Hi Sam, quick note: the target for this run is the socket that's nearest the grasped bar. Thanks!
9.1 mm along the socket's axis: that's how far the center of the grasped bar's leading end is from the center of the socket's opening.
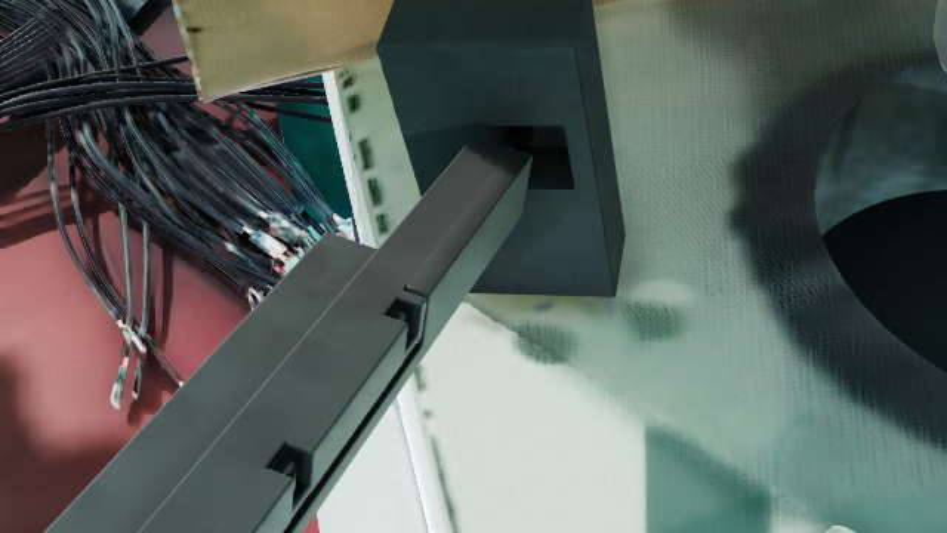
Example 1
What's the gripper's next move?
Swing the grasped bar's back end 12.0° to the right and 15.4° further from the camera, pivoting on its leading end. Roll it 14.6° anticlockwise, as seen from its back end. Move the grasped bar 5 mm to the right and 3 mm further from the camera. Then slide it straight in.

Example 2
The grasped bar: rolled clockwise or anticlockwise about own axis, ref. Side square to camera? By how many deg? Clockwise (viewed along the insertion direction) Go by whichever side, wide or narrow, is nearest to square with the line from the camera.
23.5° anticlockwise
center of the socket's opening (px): x=531, y=158
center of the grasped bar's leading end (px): x=497, y=176
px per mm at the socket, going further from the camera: 3.8
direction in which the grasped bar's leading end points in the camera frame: [0.35, -0.49, 0.80]
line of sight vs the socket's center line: 44.9°
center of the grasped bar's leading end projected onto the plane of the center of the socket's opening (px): x=506, y=142
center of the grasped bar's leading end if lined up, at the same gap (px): x=523, y=192
